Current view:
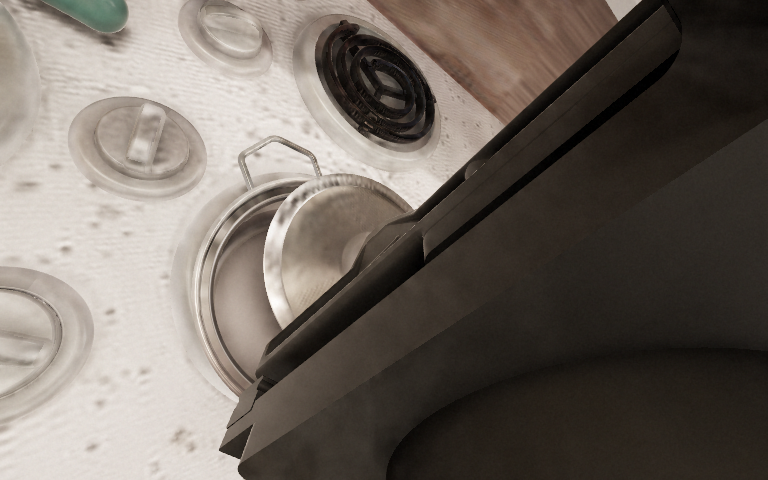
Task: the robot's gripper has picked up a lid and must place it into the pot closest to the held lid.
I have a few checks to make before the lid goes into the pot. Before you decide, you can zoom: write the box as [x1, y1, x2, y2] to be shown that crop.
[100, 0, 570, 470]
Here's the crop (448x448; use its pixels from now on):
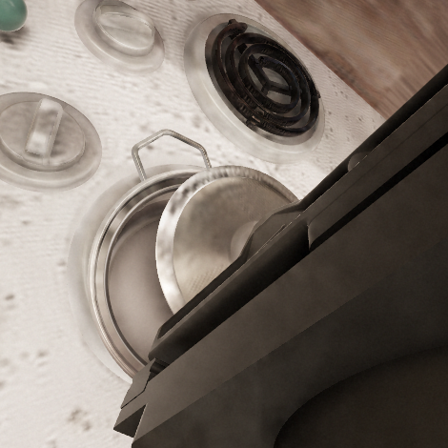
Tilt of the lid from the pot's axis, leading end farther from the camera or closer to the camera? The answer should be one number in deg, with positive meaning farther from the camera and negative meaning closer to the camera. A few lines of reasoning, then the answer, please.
If it were straight, the lid would be seen about 37° from end-on
It's seen about 37° from end-on
Its tail end leans 37 - 37 = 0°
Answer: 0
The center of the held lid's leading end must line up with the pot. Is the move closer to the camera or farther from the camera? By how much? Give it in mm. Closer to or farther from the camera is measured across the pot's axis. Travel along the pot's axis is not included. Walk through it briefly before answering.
Leading end at (256, 257), pot at (219, 274)
Gap along the axis ≈ 2.4 mm
Pushed straight in, it lands at (253, 258)
Its miss has a component of 38.0 px farther from the camera
Scale that way ≈ 1.84 px/mm
Offset = 38.0 / 1.84 = 20.7 mm
Answer: 20.7 mm closer
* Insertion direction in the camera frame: [-0.58, 0.31, 0.75]
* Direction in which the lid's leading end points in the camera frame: [-0.58, 0.30, 0.75]
